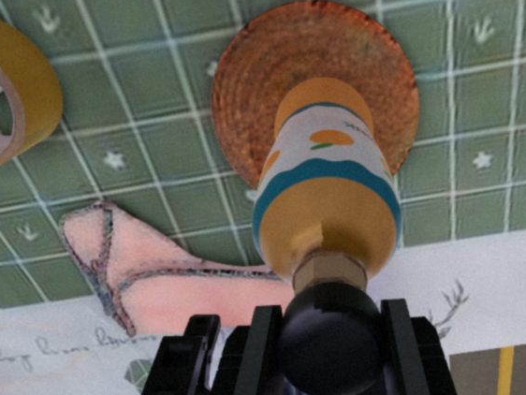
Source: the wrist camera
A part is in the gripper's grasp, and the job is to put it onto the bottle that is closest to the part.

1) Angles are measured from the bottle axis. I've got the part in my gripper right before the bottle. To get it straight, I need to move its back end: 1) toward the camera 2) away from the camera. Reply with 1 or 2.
2

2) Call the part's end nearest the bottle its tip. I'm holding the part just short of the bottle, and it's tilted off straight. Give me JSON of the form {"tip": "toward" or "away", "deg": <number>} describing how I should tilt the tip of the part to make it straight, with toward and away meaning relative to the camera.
{"tip": "toward", "deg": 13}
